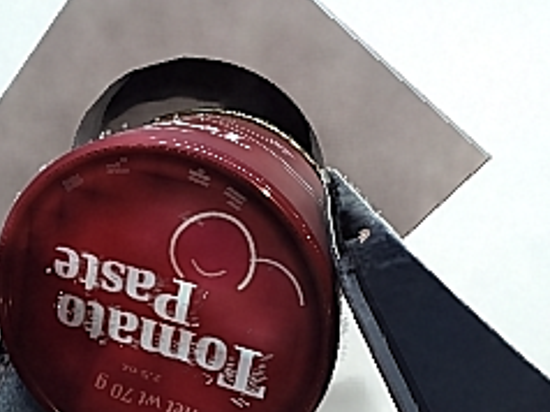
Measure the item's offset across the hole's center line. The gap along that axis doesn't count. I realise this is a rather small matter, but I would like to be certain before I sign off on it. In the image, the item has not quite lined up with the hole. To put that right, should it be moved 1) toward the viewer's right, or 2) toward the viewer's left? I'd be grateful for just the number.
2
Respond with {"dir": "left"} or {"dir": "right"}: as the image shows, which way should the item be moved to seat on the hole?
{"dir": "left"}
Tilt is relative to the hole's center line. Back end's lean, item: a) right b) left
b
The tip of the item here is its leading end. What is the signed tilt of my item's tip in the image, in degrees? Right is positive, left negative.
10°
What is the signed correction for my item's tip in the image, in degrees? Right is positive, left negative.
-10°
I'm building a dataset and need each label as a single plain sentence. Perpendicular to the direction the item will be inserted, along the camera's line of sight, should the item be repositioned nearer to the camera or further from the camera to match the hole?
It should be repositioned nearer to the camera.
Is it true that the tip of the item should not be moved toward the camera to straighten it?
No
